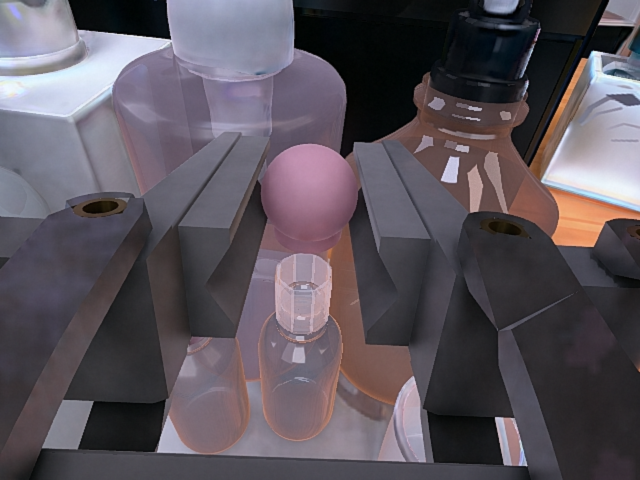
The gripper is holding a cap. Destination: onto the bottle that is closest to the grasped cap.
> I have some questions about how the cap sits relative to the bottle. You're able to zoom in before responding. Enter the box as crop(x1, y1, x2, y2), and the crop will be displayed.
crop(210, 100, 440, 330)
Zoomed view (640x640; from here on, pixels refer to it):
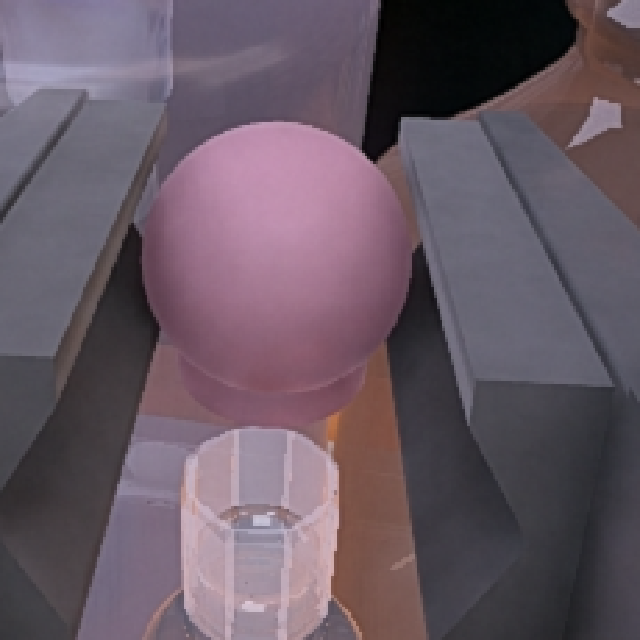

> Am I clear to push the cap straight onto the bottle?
Yes. It's lined up and straight, so push it straight on.

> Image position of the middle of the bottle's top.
(262, 478)

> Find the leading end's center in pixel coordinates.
(271, 363)

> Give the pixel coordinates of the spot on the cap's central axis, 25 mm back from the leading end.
(282, 147)

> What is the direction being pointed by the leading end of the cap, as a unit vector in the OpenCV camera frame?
[-0.06, 0.74, 0.67]

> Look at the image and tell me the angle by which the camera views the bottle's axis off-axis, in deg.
43 deg

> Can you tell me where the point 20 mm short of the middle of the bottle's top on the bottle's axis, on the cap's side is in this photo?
(268, 341)

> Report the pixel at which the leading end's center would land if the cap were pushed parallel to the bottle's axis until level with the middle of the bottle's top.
(266, 477)

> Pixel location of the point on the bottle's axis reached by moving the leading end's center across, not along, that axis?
(267, 364)

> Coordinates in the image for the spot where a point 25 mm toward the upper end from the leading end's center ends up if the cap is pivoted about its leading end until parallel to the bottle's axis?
(282, 148)
